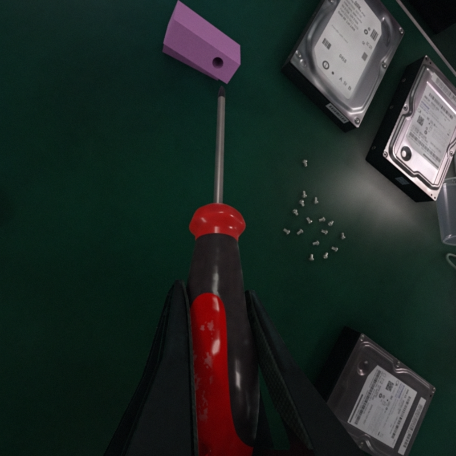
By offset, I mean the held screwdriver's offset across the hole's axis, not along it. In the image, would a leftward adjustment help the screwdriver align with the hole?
Yes
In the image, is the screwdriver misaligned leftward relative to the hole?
No
